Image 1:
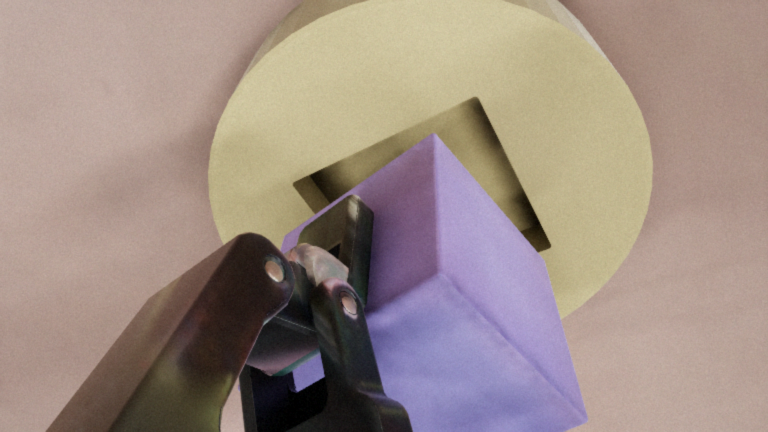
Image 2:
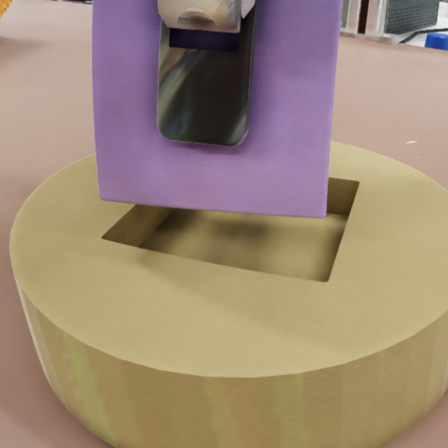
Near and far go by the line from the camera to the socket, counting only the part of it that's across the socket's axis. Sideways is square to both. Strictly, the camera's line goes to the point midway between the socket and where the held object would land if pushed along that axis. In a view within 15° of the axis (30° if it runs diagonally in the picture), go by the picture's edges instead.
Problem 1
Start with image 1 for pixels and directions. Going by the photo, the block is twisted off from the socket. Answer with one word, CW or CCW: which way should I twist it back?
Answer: CW

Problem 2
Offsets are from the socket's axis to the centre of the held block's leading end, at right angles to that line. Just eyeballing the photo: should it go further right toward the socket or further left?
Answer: It should go further right.

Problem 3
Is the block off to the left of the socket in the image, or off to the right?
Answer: It's off to the left.

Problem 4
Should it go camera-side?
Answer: Yes.
